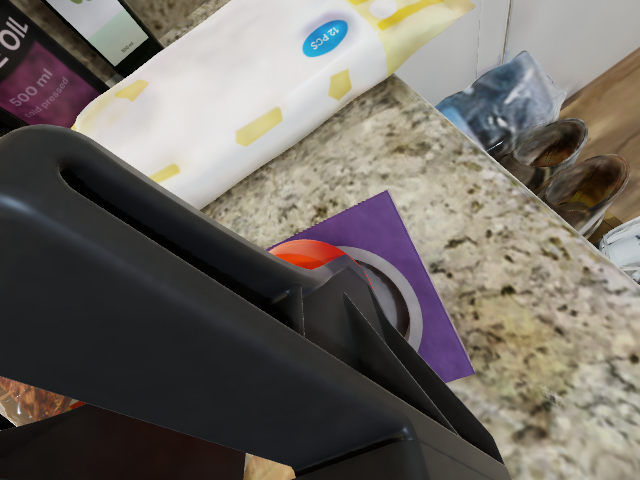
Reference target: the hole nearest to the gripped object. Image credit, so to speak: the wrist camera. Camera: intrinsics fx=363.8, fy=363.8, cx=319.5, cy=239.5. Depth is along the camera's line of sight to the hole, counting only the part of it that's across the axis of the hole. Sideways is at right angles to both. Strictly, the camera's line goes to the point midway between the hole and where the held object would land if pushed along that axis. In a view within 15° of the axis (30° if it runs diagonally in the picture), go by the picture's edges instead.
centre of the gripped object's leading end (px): x=310, y=304
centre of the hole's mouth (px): x=342, y=322
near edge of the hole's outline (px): x=374, y=266
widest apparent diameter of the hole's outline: 134 px
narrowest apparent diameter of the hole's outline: 122 px
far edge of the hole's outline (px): x=313, y=372
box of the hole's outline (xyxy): [279, 257, 410, 382]
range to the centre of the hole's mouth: 16.4 cm
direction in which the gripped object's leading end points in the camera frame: [0.26, -0.23, 0.94]
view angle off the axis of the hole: 24°
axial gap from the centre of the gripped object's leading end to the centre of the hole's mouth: 5 mm
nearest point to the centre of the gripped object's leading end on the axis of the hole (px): x=340, y=326
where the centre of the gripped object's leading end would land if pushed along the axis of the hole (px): x=312, y=300
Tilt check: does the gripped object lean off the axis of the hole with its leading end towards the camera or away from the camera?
towards
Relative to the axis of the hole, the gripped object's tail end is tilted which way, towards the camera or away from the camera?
away
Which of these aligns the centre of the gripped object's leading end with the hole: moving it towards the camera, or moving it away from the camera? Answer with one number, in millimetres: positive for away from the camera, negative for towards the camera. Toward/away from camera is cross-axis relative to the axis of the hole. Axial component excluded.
2
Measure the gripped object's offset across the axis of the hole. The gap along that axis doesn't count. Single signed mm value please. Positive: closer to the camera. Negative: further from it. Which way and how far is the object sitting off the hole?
2
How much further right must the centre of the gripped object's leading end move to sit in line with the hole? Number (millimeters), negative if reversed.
16
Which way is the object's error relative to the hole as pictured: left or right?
Left
